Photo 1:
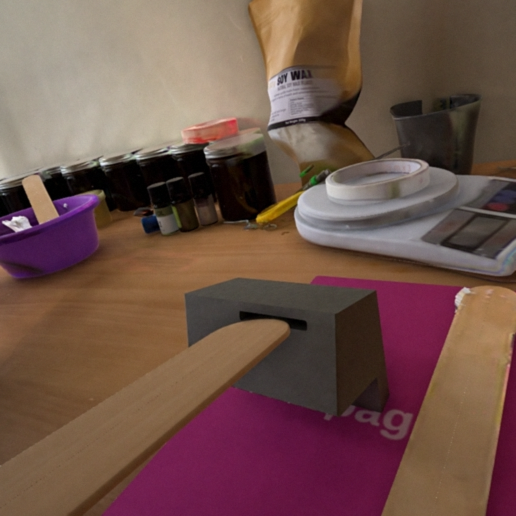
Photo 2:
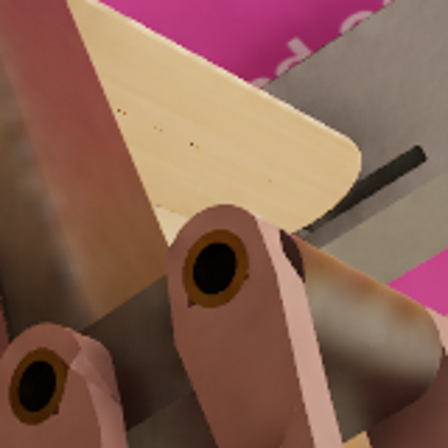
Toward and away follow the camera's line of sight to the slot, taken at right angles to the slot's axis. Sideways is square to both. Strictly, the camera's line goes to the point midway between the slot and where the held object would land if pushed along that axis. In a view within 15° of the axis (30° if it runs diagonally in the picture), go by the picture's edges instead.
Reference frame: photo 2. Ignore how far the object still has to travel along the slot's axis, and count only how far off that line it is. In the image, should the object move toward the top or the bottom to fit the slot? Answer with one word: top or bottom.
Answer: top
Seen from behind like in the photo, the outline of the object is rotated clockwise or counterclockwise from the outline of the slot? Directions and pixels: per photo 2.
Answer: counterclockwise
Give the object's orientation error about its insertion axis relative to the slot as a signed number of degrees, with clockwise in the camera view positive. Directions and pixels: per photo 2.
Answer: -7°
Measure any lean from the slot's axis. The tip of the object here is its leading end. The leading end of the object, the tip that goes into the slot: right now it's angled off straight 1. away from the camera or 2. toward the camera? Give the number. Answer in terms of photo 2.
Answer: 2
